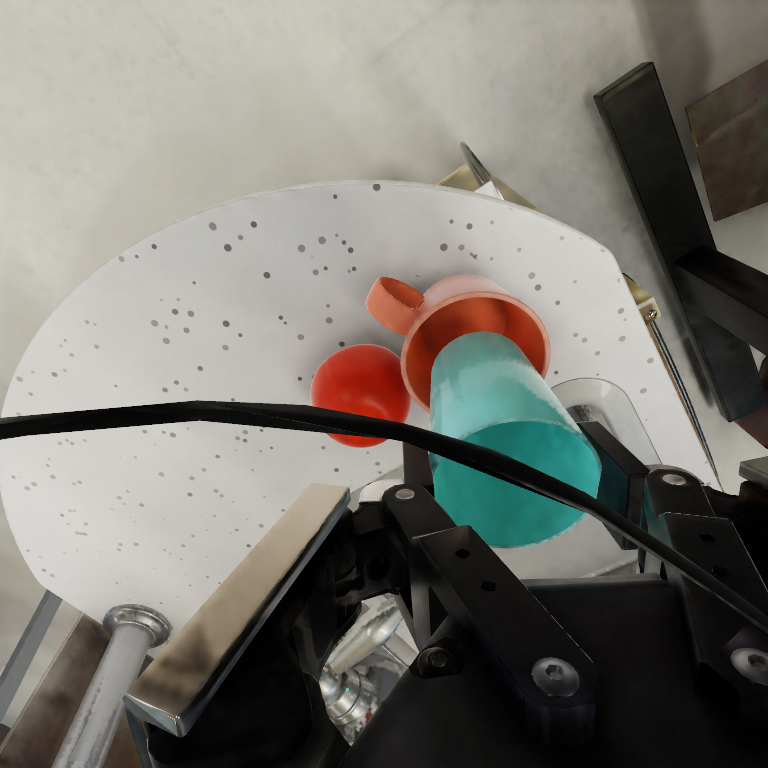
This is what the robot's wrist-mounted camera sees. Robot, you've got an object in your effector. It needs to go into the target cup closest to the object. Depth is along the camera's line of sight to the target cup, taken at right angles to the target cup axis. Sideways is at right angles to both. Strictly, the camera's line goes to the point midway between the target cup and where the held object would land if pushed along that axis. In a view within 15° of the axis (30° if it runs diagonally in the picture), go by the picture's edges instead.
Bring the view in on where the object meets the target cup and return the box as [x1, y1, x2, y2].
[330, 190, 670, 530]
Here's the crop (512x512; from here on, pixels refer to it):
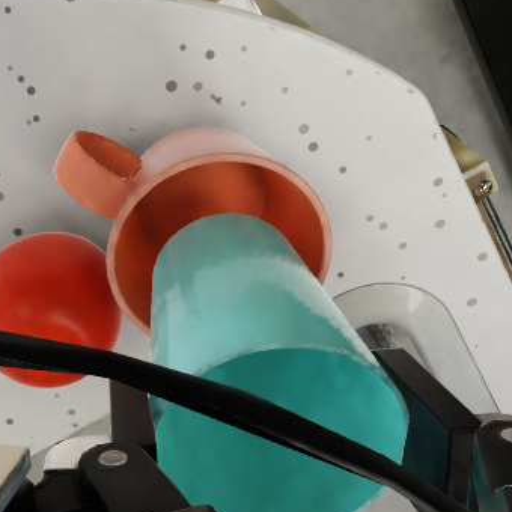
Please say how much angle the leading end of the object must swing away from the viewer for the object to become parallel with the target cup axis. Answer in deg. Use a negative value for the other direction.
1
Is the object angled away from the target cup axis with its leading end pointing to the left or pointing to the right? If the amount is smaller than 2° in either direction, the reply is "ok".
ok
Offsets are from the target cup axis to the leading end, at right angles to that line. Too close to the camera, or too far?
Too far.
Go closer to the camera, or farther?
Closer.
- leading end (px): [223, 276]
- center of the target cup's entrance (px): [218, 260]
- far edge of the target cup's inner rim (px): [244, 342]
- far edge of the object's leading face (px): [241, 332]
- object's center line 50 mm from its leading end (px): [260, 398]
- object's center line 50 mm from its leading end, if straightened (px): [261, 396]
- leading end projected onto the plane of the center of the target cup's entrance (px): [222, 272]
